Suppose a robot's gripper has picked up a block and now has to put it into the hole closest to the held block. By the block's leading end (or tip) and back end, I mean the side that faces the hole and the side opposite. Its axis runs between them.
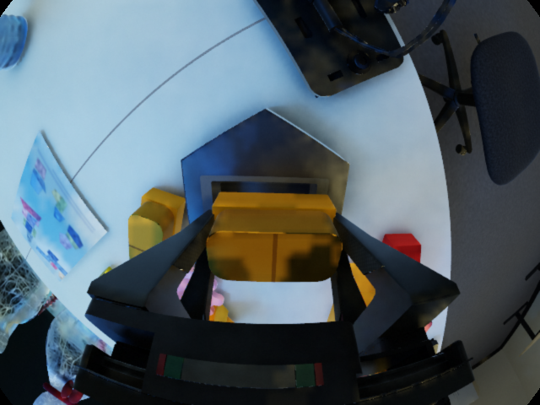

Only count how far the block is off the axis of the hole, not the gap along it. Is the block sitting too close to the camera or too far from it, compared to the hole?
Too far

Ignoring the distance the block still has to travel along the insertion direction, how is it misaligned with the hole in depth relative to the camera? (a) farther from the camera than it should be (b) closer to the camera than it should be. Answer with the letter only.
a

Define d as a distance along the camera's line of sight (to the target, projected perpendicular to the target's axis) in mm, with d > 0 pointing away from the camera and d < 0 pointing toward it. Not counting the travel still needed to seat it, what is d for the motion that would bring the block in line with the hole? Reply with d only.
-2.9

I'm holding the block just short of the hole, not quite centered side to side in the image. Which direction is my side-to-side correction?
Leftward.

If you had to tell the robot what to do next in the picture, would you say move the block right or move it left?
I'd say move it left.

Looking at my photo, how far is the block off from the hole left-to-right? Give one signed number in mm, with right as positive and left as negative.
+6.0 mm
